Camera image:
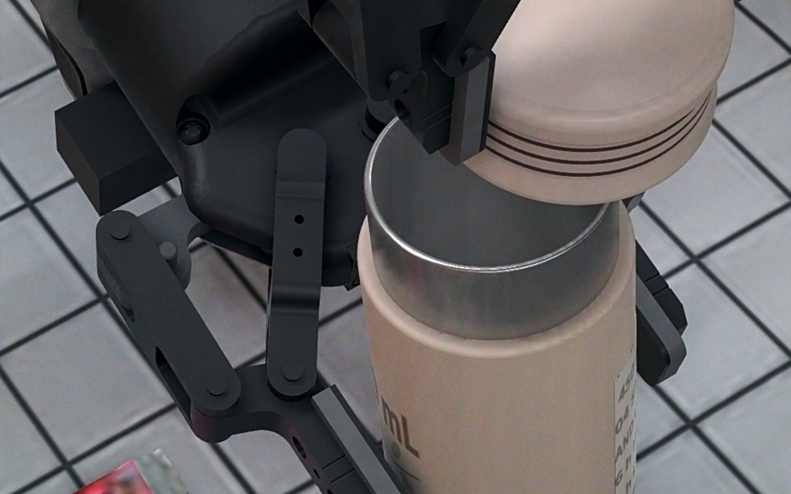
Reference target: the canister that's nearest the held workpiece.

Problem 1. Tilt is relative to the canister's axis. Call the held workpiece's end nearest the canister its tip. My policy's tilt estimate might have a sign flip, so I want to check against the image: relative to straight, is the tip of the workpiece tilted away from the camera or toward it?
The tip is tilted away from the camera.

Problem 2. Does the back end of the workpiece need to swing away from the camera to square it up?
Yes

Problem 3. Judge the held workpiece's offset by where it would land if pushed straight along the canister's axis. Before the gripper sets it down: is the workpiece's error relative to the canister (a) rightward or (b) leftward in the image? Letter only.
a

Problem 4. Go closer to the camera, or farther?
Closer.

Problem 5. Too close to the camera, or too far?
Too far.

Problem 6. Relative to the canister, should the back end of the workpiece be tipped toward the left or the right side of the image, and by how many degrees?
Toward the left side, 6.0 degrees

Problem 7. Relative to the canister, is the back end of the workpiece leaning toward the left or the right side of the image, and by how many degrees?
Toward the right side, 6.0 degrees

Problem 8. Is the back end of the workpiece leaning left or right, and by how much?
Right, 6.0°
